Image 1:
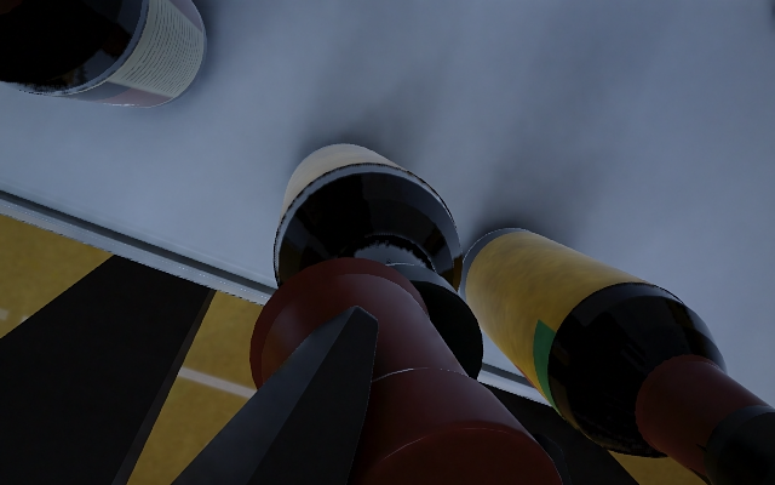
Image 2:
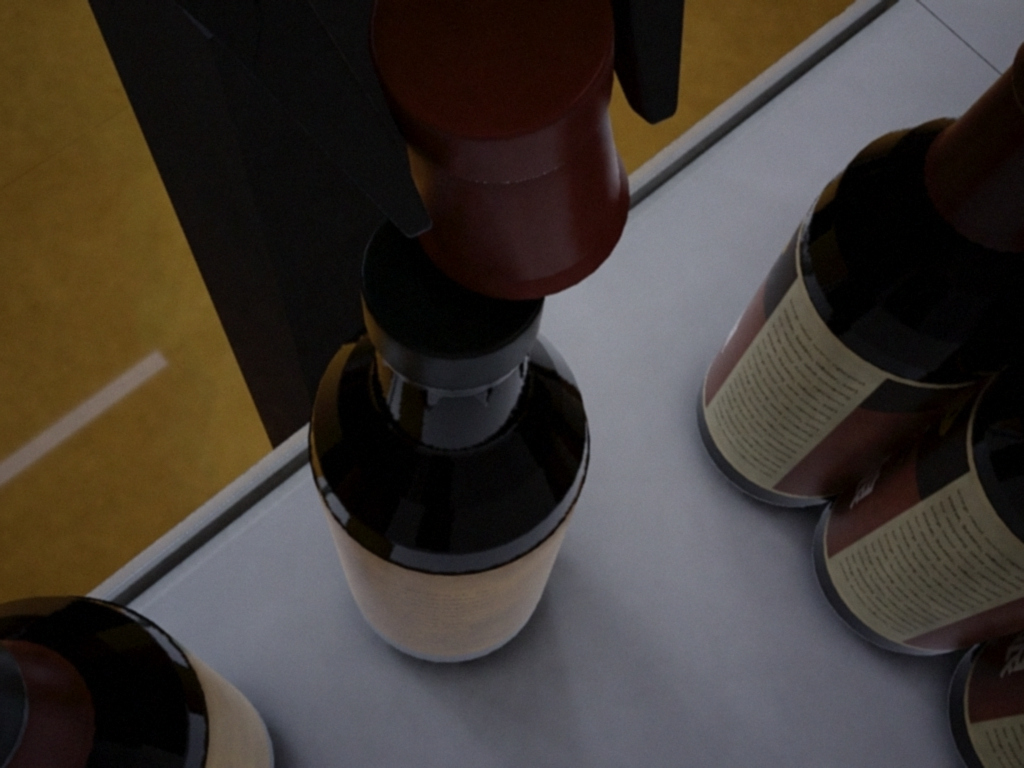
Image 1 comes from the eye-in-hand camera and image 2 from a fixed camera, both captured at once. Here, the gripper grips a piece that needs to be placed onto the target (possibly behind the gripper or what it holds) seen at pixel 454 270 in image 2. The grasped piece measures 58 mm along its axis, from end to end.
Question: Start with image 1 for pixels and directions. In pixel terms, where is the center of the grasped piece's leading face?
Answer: (344, 349)
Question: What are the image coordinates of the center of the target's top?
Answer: (411, 356)
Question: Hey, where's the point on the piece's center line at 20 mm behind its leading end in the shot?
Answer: (371, 395)
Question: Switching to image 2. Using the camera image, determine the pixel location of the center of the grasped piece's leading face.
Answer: (519, 196)
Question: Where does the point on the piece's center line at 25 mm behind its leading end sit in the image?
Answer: (509, 135)
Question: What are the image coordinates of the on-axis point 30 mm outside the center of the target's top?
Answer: (457, 187)
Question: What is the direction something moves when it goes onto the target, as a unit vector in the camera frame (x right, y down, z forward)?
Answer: [-0.06, 0.34, 0.94]
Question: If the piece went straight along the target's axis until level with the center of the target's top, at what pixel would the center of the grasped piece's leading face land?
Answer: (516, 215)
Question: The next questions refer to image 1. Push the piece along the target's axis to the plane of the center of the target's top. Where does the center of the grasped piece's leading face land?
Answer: (342, 337)
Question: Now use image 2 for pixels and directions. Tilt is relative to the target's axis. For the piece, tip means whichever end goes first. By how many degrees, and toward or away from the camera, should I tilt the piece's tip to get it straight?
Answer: 7 degrees, toward the camera.
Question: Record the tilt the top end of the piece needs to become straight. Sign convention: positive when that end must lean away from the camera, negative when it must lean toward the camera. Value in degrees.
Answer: 7°
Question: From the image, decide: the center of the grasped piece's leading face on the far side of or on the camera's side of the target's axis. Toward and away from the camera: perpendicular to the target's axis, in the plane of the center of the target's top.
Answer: far side
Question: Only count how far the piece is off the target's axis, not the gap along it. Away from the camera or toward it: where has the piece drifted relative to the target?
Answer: Away from it
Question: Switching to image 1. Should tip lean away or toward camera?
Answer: away
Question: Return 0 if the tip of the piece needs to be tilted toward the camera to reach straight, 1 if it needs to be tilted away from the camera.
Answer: 1
